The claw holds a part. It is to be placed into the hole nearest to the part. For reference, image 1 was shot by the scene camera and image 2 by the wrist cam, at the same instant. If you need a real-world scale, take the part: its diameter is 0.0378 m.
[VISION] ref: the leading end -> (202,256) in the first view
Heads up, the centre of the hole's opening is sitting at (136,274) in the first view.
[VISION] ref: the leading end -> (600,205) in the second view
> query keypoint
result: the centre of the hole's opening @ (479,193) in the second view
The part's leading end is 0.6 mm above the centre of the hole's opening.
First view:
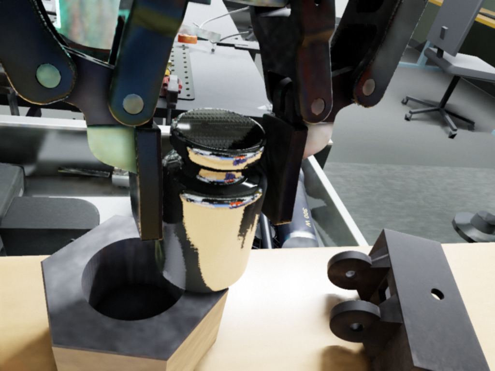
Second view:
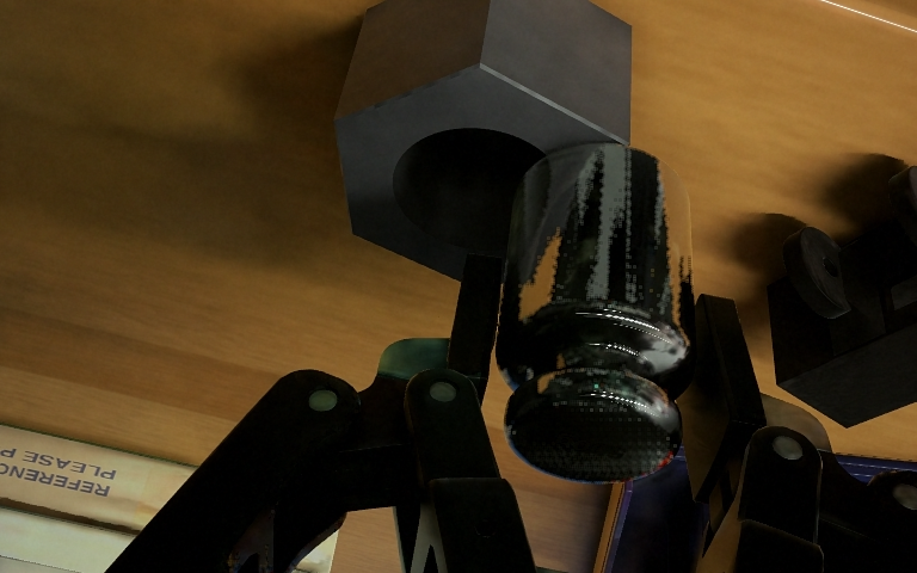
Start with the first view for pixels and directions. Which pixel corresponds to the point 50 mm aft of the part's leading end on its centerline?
(217,153)
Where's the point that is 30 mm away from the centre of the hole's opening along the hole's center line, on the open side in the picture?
(137,216)
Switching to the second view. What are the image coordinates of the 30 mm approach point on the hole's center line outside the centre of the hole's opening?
(462,301)
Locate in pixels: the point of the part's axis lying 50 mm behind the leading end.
(592,399)
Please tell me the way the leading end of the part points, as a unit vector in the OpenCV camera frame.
[0.12, -0.77, 0.63]
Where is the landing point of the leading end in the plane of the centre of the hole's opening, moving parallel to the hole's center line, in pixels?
(600,203)
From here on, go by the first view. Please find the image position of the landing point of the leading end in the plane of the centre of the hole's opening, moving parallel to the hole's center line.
(201,257)
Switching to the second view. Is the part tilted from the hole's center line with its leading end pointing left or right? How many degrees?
0°
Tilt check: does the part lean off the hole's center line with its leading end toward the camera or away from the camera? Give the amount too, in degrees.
away, 2°
